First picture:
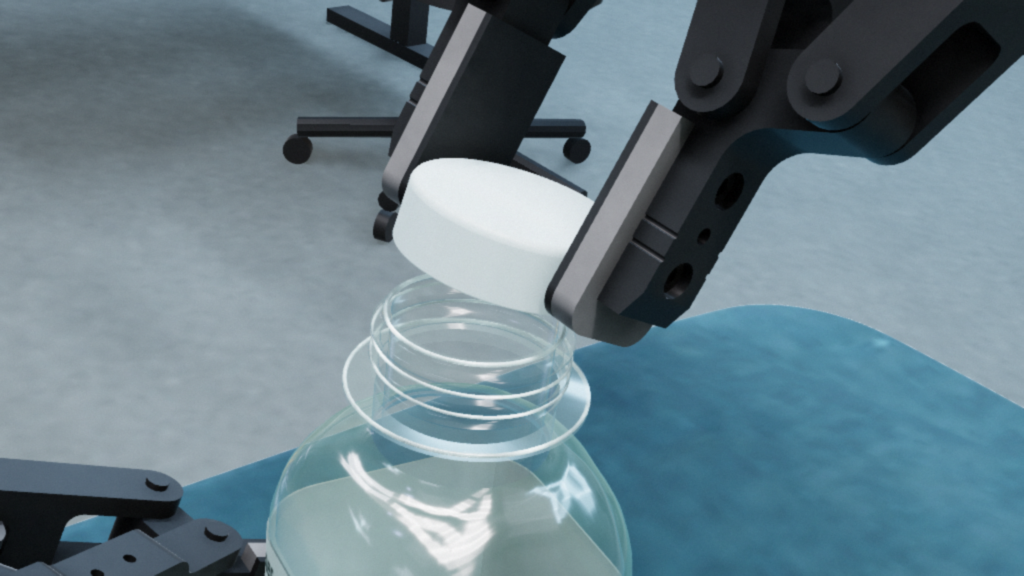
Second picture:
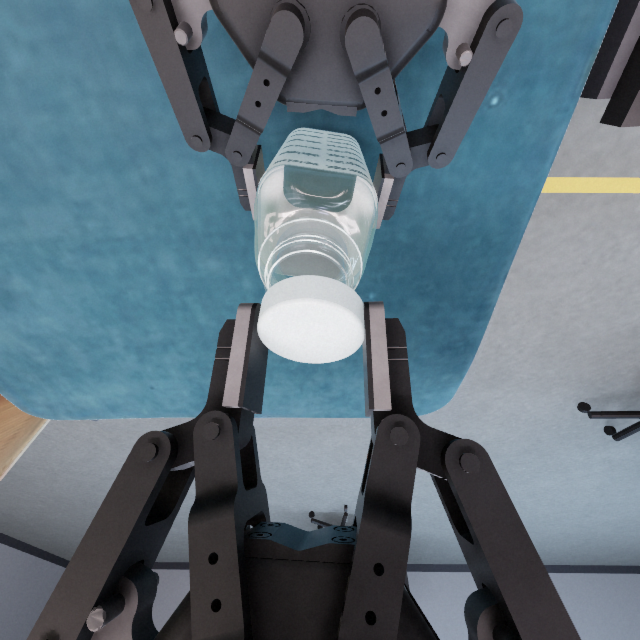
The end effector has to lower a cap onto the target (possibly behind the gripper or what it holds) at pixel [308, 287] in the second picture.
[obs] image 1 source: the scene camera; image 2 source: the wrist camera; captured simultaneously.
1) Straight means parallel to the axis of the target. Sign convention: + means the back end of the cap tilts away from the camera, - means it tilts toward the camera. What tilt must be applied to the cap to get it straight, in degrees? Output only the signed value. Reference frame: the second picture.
-12
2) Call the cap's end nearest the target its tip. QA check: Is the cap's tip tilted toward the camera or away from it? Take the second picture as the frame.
The tip is tilted 12° toward the camera.
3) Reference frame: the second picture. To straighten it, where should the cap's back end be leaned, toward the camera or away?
It should be leaned toward the camera.
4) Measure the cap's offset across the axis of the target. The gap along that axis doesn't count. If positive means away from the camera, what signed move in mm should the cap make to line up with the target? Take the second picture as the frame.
-5.8 mm
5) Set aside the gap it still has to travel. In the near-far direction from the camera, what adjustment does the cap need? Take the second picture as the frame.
Move it nearer the camera.
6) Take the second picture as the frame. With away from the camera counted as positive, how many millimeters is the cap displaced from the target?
5.8 mm
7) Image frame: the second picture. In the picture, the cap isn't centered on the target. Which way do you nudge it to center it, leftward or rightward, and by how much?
Leftward, 2.6 mm
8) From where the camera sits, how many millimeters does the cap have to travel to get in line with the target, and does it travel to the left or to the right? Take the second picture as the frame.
2.6 mm, to the left
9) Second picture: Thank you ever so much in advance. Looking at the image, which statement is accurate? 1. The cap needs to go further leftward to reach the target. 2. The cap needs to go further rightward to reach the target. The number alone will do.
1
